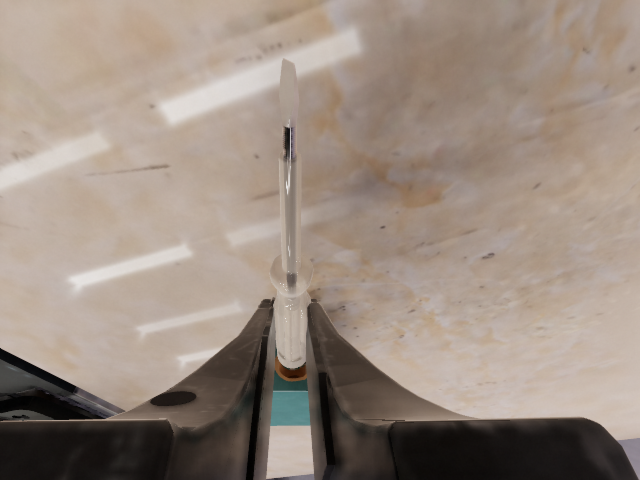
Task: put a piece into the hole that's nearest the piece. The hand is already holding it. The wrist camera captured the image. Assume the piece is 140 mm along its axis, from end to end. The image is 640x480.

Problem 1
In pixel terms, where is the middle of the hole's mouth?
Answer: [293, 363]

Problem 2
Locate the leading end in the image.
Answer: [292, 358]

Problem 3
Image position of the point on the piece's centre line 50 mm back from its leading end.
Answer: [292, 305]

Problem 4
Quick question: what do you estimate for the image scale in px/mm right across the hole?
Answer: 2.0

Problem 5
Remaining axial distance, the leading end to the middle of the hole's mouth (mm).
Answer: 10 mm

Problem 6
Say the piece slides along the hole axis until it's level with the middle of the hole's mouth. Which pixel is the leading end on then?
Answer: [293, 367]

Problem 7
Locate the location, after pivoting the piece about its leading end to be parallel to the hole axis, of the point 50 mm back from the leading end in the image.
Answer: [290, 296]

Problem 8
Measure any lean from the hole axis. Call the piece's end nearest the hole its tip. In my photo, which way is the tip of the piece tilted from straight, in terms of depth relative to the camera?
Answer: Away from the camera

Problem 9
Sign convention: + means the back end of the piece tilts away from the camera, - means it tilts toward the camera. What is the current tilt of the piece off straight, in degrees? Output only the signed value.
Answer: -5

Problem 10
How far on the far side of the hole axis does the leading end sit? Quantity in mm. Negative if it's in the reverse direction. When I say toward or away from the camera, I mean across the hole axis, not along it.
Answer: -2

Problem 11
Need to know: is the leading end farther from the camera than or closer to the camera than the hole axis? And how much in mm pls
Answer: Closer, 2 mm

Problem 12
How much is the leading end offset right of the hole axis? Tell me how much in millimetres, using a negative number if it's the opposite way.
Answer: 0

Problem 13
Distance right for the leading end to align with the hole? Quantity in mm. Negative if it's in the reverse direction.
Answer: 0
